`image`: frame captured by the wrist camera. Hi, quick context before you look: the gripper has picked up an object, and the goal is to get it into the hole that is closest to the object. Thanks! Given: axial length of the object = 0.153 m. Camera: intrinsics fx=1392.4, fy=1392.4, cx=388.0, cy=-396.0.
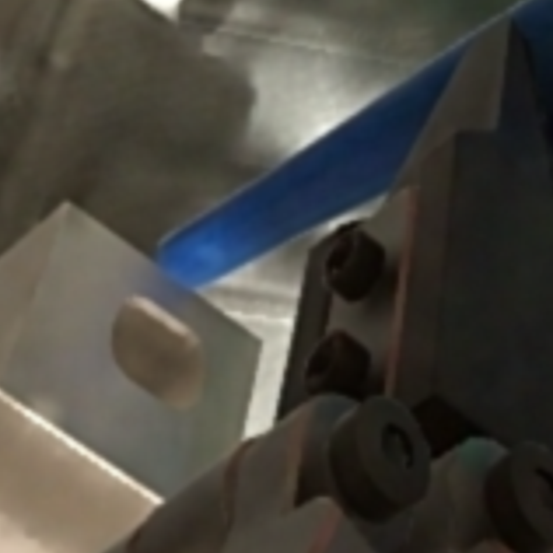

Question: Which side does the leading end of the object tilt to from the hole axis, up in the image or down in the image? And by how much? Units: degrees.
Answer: up, 5 deg
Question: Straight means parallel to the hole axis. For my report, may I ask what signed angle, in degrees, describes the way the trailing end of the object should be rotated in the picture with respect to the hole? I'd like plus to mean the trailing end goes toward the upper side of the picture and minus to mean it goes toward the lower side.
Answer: +5°
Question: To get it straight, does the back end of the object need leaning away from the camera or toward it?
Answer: Away from the camera
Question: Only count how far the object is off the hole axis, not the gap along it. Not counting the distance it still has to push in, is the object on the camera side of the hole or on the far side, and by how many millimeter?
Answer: On the far side, 10.1 mm.
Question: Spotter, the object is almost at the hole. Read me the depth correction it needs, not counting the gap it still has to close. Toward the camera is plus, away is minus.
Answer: +10.1 mm
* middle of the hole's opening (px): (159, 352)
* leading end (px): (176, 266)
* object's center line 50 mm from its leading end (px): (393, 141)
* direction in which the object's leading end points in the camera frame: [-0.61, 0.57, 0.55]
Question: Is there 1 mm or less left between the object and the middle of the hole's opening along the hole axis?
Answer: yes
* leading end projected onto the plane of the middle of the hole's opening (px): (174, 268)
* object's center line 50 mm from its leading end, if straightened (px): (414, 82)
